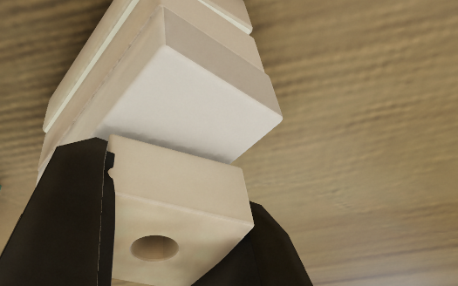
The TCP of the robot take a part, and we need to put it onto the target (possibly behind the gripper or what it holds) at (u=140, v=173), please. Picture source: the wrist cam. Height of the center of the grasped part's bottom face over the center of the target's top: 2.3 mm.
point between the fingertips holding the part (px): [155, 203]
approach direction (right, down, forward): [0.00, -0.72, 0.70]
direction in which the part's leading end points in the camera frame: [-0.01, -0.71, 0.70]
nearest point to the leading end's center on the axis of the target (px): [140, 181]
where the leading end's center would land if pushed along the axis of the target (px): [153, 184]

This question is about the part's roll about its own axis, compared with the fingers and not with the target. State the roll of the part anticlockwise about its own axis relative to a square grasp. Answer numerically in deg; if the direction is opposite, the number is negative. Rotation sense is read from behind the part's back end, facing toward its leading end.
6.8

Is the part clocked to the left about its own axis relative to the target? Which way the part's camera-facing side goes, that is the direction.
yes

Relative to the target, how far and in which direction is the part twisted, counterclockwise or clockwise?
It's twisted 13.6° counterclockwise.

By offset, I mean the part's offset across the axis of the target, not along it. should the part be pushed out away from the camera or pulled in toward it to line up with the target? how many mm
pulled in toward the camera, 3.8 mm

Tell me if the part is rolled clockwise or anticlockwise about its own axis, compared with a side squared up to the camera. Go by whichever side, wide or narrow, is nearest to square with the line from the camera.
clockwise
